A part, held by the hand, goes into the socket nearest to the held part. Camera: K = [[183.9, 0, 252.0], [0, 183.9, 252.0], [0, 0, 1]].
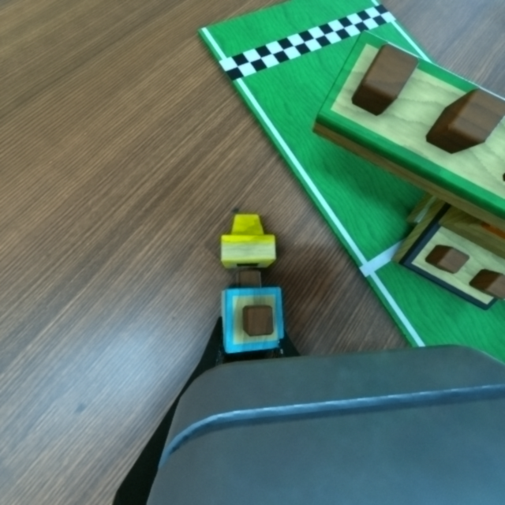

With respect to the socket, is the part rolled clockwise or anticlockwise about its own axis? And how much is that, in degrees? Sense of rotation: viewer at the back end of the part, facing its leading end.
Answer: 8.7° clockwise
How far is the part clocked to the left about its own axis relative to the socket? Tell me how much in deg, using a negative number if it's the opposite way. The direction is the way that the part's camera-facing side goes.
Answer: -8.7
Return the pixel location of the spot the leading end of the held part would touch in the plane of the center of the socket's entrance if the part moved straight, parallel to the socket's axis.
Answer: (247, 264)
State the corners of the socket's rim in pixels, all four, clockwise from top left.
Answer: (236, 263), (259, 263), (257, 266), (236, 266)
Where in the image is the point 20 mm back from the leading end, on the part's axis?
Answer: (248, 303)
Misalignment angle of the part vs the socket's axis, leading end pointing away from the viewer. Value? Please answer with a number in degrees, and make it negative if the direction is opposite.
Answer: 0.6
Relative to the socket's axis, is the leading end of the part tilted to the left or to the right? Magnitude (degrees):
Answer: 0.2° left
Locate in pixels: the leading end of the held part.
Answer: (247, 270)
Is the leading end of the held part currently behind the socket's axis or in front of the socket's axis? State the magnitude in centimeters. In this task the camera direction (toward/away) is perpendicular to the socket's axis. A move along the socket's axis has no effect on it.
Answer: Can't tell exactly from this view: probably between 0.80 cm in front and 1.10 cm behind. A closer look or another angle would help.
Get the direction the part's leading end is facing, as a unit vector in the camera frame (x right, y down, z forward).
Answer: [-0.03, -0.98, 0.21]
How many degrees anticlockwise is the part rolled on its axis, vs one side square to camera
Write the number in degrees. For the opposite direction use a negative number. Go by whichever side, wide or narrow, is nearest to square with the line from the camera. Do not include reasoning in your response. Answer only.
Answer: -11.8
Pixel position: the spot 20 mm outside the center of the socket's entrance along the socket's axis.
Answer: (248, 296)
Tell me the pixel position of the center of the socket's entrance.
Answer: (247, 264)
